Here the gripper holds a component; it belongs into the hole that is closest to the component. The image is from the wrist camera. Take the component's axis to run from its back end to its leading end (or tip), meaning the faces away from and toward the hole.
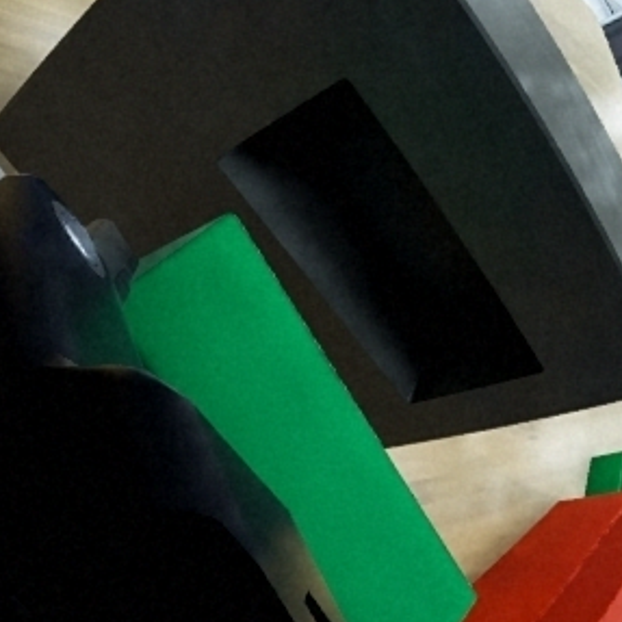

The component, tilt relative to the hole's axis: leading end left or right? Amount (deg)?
13° right
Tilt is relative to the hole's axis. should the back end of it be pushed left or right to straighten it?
right
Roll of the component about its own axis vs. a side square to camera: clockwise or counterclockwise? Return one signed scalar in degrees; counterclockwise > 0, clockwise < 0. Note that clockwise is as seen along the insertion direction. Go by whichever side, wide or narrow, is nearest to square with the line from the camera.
-26
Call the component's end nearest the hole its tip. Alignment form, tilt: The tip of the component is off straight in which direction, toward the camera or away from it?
The tip is off straight by 3° toward the camera.
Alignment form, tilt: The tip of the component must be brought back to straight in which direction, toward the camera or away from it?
The tip must be brought back 3° away from the camera.
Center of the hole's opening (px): (384, 266)
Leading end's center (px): (297, 436)
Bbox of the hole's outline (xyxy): [214, 76, 545, 404]
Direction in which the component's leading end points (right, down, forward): [0.63, -0.52, 0.58]
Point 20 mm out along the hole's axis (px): (344, 342)
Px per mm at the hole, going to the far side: 4.2
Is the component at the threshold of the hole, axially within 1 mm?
No
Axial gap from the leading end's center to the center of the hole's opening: 39.5 mm
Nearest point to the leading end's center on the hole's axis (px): (293, 436)
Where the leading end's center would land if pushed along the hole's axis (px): (387, 265)
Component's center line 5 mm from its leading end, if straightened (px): (281, 463)
